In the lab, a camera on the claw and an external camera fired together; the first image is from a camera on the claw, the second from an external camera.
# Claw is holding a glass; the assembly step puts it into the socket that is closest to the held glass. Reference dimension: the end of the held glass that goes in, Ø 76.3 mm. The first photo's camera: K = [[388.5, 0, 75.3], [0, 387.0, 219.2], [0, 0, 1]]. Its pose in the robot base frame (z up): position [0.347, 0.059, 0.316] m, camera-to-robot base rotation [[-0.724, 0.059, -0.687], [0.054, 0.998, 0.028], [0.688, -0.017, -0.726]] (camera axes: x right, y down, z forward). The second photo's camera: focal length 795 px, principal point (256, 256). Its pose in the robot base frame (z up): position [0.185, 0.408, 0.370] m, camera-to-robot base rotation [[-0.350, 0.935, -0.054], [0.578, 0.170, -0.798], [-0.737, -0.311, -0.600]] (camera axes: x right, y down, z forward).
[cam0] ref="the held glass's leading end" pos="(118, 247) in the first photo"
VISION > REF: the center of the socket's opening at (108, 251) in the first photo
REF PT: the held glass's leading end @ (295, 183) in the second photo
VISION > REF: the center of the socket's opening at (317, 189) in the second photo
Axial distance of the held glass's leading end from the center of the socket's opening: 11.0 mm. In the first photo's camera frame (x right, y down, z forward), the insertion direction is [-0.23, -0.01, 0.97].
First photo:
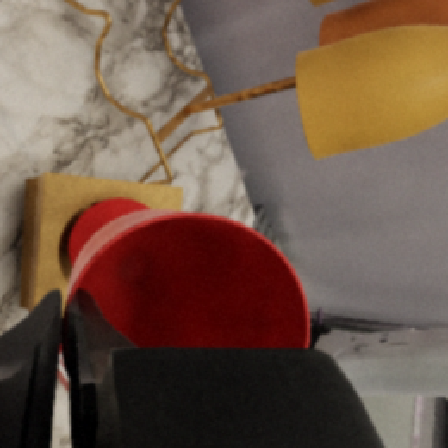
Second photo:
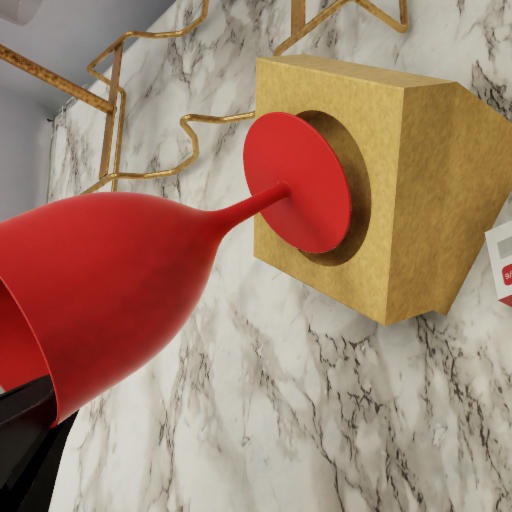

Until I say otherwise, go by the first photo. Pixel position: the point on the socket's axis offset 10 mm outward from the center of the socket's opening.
(113, 252)
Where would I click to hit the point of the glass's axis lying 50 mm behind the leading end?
(129, 262)
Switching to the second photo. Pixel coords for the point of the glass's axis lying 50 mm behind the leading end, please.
(221, 221)
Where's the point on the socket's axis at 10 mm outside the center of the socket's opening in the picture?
(302, 192)
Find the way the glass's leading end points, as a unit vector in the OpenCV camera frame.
[0.73, -0.41, 0.55]
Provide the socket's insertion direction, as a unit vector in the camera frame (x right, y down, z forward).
[0.82, -0.20, 0.54]
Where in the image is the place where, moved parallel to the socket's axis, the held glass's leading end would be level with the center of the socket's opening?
(312, 180)
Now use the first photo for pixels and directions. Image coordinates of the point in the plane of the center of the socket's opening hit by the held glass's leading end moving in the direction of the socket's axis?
(113, 246)
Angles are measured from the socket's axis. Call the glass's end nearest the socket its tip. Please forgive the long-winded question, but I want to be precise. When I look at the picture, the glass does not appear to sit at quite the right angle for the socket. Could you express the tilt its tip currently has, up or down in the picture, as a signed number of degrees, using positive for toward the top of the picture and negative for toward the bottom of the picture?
+9°
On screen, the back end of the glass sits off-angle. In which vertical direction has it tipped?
Down
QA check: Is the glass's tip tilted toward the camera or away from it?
The tip is tilted 10° away from the camera.
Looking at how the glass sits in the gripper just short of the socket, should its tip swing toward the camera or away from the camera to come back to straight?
Its tip should swing 10° toward the camera.
